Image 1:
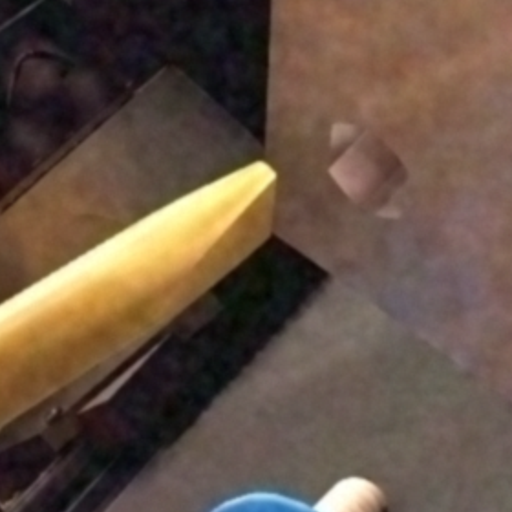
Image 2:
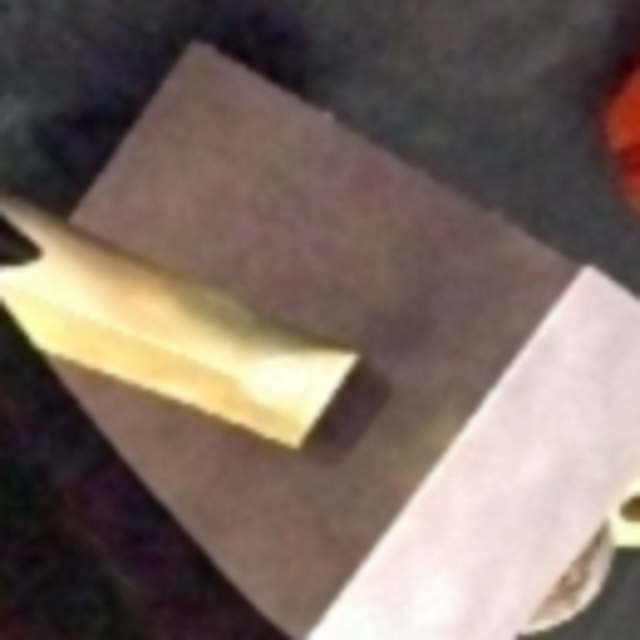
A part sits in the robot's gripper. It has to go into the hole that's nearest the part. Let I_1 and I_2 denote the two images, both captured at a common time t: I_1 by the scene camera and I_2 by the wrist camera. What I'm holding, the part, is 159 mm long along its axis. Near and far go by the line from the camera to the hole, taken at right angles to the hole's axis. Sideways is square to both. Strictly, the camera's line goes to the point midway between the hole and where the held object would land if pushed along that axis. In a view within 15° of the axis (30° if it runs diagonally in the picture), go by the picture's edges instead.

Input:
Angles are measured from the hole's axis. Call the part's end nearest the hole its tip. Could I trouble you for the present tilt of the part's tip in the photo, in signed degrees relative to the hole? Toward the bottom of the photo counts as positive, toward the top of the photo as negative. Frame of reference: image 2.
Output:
-5°
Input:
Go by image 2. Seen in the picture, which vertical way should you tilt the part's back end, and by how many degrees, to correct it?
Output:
Up, 5°
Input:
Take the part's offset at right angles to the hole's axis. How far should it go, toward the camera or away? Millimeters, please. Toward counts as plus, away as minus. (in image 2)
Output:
-8 mm
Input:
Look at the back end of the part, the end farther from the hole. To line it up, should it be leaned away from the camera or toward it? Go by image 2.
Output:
Away
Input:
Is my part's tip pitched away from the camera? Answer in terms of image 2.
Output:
Yes.
